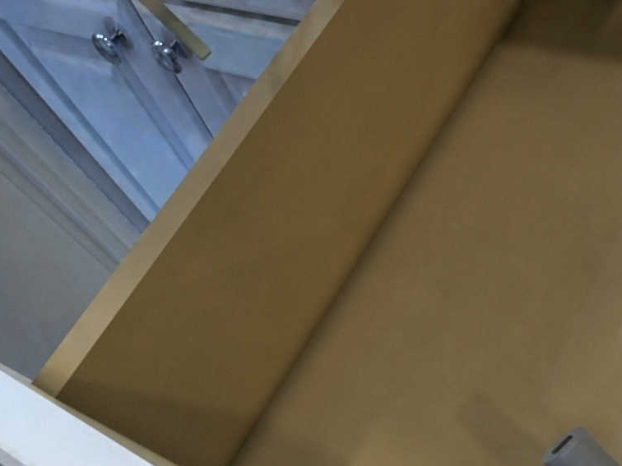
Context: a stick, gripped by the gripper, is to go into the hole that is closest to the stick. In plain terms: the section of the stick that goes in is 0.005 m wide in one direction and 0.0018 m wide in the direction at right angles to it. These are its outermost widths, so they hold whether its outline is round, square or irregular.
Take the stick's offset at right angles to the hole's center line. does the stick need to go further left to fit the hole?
yes
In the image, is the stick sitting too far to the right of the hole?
Yes
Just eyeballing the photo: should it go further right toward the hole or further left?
It should go further left.
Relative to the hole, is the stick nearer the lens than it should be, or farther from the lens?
Farther
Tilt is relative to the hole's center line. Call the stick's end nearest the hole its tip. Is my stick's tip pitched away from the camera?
Yes.
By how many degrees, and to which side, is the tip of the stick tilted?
3° to the right
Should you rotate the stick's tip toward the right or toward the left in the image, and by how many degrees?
Toward the left, 3°
